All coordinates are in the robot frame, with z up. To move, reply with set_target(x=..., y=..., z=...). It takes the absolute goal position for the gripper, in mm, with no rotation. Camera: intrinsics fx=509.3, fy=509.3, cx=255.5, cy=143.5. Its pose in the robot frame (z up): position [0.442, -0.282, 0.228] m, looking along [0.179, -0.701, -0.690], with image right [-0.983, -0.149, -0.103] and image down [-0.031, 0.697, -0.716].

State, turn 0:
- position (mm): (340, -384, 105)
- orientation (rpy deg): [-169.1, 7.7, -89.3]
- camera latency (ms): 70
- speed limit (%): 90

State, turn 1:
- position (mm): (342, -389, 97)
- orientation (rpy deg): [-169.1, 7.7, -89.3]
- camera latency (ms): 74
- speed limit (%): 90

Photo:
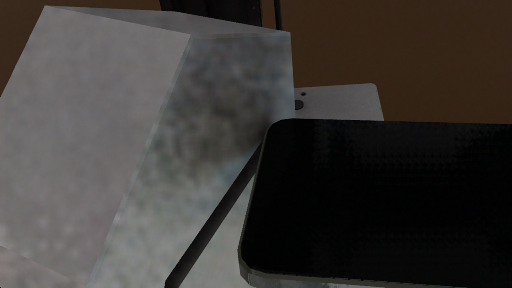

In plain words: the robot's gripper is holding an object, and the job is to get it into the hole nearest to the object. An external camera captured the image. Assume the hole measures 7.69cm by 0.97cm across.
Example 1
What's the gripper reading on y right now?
-389 mm
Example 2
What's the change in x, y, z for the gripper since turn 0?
(2, -5, -8)
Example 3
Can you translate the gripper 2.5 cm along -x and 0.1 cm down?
set_target(x=317, y=-389, z=96)
